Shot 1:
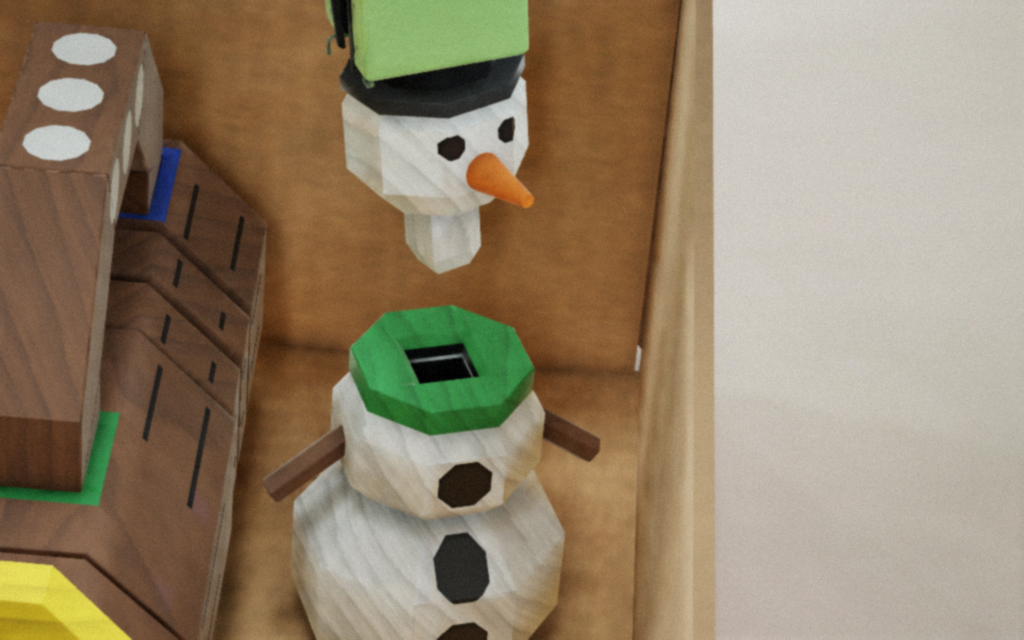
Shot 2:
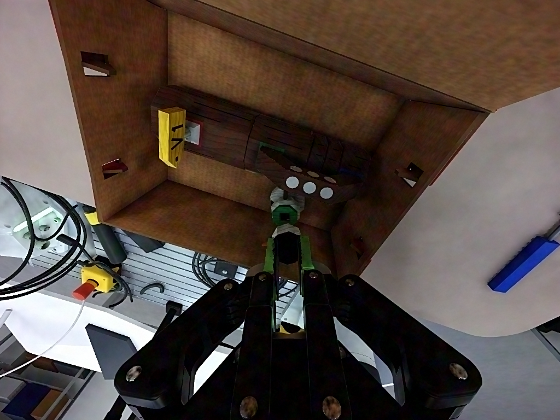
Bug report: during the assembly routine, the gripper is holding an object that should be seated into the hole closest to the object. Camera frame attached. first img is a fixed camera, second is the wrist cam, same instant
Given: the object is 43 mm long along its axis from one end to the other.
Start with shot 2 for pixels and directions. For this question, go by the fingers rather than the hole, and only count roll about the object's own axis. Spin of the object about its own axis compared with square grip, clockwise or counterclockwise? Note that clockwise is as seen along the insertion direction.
Counterclockwise
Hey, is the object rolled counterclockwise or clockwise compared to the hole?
Counterclockwise
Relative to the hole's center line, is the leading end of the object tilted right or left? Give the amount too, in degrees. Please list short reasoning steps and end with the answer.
Leading end at [286, 226]
30 mm back along its center line: [287, 245]
If it were straight, that would be at [282, 247]
The difference has a component of 4.1 px right
At about 1.22 px/mm, that's 4.1 / 1.22 = 3.4 mm
Its back end leans asin(3.4 / 30) = 7° that way, so its leading end points left
Answer: Left, 7°
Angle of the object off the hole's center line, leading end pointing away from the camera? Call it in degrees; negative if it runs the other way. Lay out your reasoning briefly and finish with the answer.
If it were straight, the object would be seen about 36° from end-on
It's seen about 31° from end-on
Its back end leans 36 - 31 = 5° closer to the camera, so its leading end points farther from the camera
Answer: 5
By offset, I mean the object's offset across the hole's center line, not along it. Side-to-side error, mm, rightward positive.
2.9 mm
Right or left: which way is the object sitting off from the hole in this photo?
right
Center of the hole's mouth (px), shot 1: [442, 356]
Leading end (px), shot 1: [444, 262]
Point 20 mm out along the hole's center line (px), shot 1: [451, 242]
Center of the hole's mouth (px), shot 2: [284, 217]
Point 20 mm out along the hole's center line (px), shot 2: [282, 229]
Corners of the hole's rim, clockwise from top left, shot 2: [279, 213], [289, 213], [289, 221], [279, 221]
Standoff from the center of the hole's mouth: 14.6 mm
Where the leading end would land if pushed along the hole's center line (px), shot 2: [287, 217]
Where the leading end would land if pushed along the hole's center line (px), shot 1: [438, 345]
